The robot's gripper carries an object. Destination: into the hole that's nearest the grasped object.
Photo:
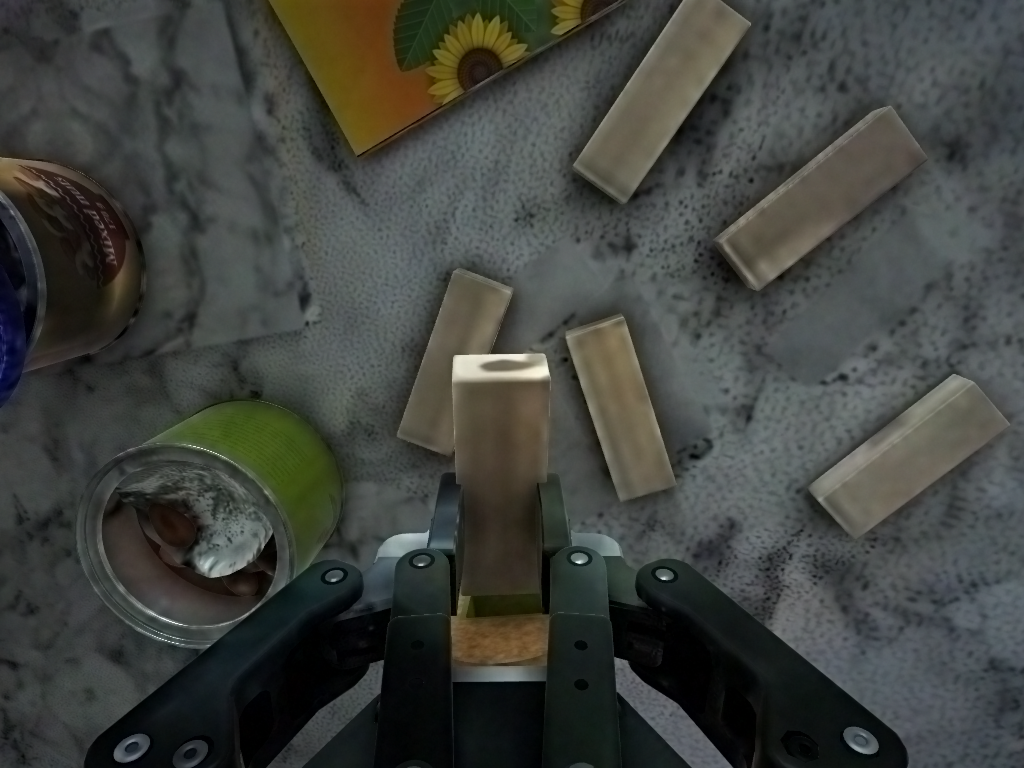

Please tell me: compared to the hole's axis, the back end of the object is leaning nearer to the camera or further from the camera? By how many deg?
16 degrees nearer
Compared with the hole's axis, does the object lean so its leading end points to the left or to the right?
Left
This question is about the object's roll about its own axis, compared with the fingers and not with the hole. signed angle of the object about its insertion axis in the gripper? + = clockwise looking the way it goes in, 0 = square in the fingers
-3°
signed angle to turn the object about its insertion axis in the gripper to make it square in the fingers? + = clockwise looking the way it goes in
+3°
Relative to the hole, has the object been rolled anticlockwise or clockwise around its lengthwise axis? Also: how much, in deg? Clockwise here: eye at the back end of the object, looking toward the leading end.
6 degrees anticlockwise
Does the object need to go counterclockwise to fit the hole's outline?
No
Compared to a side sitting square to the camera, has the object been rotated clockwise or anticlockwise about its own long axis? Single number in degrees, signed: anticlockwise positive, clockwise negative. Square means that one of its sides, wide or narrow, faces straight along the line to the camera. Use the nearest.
2
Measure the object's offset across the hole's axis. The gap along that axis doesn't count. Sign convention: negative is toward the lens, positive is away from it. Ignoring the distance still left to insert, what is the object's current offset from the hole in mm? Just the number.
-10.1
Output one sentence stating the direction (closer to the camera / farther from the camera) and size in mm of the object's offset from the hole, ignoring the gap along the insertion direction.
The object is 10.1 mm closer to the camera.
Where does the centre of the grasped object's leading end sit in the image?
x=500, y=578
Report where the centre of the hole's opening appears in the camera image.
x=506, y=602
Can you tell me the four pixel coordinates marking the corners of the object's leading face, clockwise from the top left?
x=461, y=562, x=538, y=560, x=542, y=594, x=460, y=597
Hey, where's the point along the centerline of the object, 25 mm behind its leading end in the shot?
x=500, y=516
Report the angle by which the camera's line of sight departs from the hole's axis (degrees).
59
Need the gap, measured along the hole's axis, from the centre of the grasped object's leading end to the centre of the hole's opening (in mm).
14.7
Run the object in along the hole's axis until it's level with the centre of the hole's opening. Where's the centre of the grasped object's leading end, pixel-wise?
x=506, y=619
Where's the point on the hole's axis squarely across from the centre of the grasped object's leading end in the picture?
x=501, y=562
